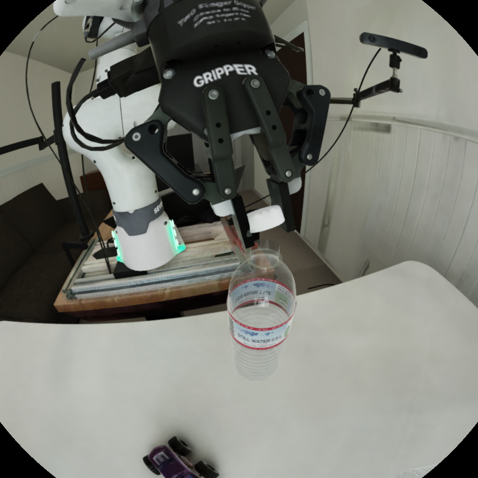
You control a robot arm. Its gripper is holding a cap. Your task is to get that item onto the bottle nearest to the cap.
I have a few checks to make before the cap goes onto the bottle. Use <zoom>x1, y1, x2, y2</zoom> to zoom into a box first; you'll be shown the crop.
<zoom>210, 180, 310, 280</zoom>
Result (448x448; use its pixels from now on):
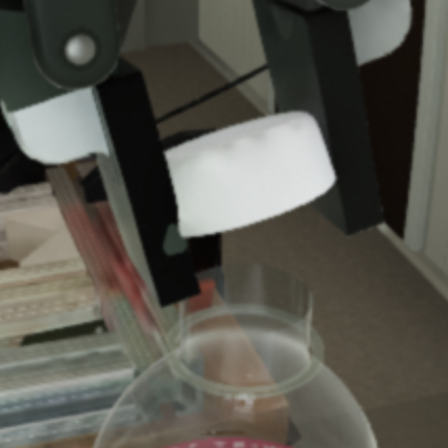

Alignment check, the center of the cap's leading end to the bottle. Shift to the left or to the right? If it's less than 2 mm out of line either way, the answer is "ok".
ok
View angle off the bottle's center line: 58 deg
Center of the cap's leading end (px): (250, 205)
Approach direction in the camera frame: [0.03, 0.87, 0.49]
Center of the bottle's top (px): (246, 296)
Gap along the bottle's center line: 17.1 mm
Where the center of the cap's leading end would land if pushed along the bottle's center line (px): (247, 297)

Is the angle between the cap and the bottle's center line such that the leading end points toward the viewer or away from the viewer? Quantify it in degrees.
15 deg toward

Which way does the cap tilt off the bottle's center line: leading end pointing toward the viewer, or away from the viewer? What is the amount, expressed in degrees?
15 deg toward
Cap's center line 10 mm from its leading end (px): (231, 145)
